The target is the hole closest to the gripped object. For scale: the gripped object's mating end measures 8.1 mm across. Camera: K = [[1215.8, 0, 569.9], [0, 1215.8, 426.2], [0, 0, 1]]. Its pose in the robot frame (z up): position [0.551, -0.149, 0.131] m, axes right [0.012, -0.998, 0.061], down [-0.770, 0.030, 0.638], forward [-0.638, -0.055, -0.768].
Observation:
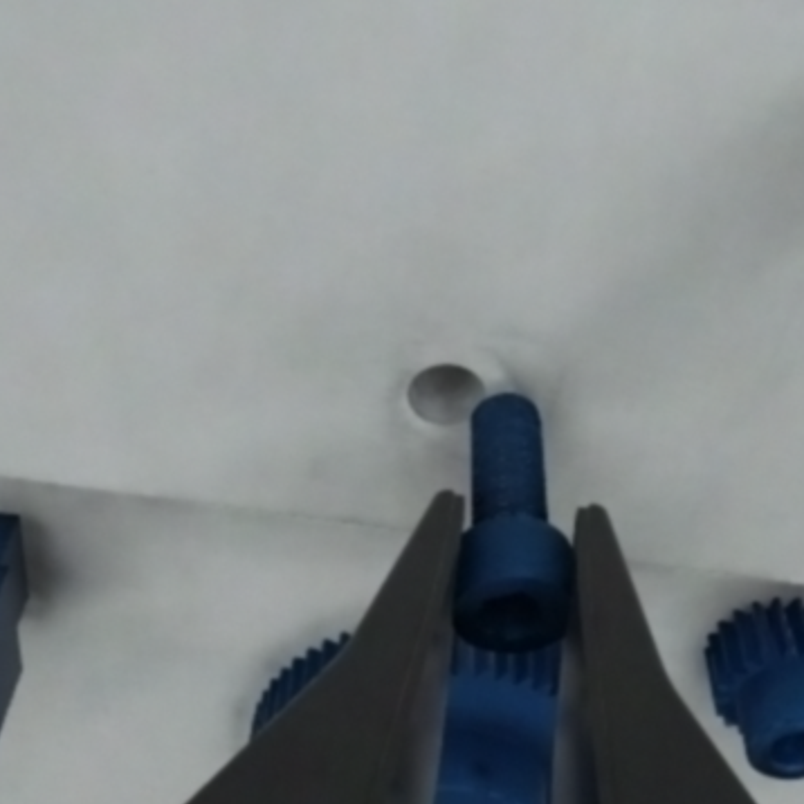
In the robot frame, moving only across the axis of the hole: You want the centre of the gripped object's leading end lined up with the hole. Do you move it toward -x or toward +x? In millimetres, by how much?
1.6 mm +x
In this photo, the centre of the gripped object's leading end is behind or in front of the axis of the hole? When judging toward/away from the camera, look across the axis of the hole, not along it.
Behind
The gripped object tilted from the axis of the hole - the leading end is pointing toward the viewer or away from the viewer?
Toward
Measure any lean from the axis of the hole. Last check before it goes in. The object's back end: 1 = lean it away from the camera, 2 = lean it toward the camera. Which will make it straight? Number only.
2
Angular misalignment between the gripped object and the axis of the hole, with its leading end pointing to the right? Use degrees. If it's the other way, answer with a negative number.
0
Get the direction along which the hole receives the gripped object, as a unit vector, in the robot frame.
[0.00, 0.00, -1.00]
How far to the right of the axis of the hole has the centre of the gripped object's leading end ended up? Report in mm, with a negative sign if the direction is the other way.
6.7
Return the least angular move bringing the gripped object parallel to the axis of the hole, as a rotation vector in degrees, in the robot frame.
[0, 4, 0]
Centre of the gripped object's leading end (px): (505, 419)
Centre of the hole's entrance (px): (447, 396)
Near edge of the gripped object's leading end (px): (506, 392)
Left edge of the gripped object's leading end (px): (469, 419)
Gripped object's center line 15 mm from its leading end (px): (509, 516)
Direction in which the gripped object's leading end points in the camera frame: [-0.07, -0.69, 0.72]
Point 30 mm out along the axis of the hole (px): (441, 589)
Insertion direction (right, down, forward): [-0.06, -0.64, 0.77]
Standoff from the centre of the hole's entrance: 2.4 mm
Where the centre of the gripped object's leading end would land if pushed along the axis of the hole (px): (505, 406)
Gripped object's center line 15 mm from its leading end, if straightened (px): (508, 509)
